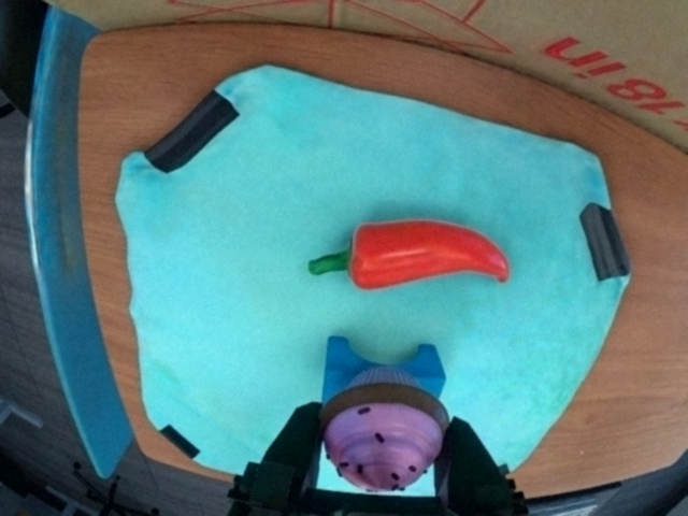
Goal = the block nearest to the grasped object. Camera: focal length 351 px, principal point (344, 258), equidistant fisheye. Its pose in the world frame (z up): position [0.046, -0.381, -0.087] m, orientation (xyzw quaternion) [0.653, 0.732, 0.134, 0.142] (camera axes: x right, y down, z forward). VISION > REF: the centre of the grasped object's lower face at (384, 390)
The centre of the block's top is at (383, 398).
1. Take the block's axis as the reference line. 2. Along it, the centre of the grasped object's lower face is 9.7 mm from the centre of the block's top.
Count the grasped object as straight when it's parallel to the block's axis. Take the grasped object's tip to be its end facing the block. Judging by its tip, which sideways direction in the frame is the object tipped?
Right
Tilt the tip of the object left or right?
Left
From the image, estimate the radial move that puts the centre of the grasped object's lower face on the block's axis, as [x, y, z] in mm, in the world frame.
[14.5, 2.6, 0.0]
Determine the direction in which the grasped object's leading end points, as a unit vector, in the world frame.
[-0.01, 0.07, -1.00]
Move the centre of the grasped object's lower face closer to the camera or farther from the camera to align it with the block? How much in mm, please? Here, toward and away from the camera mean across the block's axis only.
Farther, 15 mm
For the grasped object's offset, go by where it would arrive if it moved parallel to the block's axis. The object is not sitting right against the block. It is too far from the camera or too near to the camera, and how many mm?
Too near to the camera, by 15 mm.
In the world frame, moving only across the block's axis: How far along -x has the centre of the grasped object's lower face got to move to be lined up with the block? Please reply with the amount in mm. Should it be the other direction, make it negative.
-15
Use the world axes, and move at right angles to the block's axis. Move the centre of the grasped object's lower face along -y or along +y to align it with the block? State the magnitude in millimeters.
+y, 3 mm
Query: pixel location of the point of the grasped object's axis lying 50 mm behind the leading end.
(381, 487)
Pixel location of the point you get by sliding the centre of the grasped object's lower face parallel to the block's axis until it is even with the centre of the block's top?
(383, 376)
